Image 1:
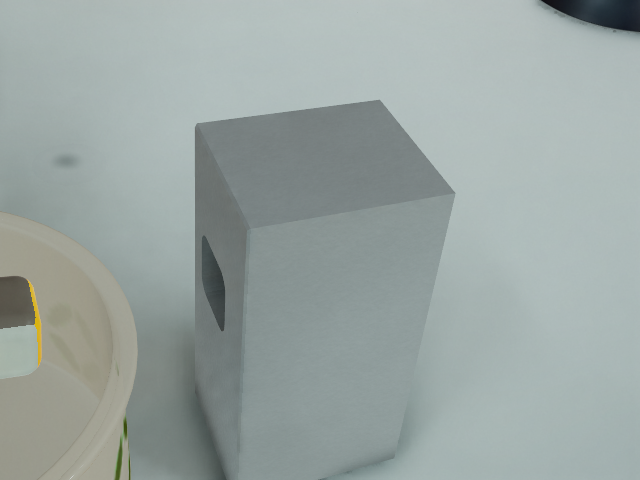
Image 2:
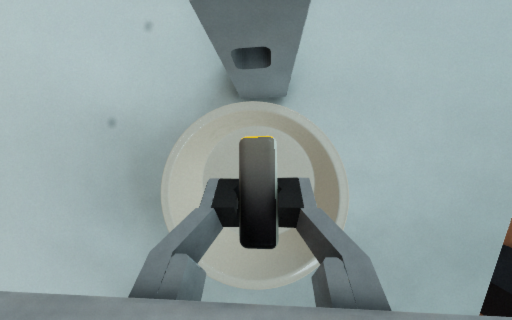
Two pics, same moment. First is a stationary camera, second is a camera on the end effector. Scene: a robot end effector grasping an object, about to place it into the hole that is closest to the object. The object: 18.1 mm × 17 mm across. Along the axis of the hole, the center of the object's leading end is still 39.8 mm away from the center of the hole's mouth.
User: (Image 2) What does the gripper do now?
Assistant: Tilt the object's tail end 5.7° farther from the camera, pivoting on its leading end. Shift the object 2.5 mm left and 0.9 mm farther from the camera. Then slide it straight in.

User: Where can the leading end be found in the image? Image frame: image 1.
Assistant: (37, 322)

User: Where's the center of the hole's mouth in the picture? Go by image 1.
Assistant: (212, 283)

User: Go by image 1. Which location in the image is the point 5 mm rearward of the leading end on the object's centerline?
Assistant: (13, 325)

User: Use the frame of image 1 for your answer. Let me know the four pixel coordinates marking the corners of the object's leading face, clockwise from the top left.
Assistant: (32, 272), (43, 323), (43, 374), (33, 322)

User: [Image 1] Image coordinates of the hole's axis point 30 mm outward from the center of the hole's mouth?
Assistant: (82, 308)

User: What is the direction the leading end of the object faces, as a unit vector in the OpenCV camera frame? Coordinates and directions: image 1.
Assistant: [0.91, -0.09, 0.40]

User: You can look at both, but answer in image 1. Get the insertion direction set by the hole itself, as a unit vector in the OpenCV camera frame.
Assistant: [0.93, -0.17, 0.33]

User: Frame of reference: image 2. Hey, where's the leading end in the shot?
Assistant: (258, 138)

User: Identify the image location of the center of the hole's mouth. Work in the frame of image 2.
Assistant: (251, 59)

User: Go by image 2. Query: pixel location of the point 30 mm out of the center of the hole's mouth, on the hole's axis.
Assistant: (253, 119)

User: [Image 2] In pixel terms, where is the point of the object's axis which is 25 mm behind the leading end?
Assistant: (258, 187)

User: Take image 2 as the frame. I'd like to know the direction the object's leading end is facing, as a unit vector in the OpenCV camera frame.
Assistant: [-0.01, -1.00, 0.07]

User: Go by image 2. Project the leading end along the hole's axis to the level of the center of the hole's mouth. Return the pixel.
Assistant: (256, 58)

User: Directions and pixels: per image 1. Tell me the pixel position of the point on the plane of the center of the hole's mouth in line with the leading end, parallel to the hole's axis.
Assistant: (216, 288)
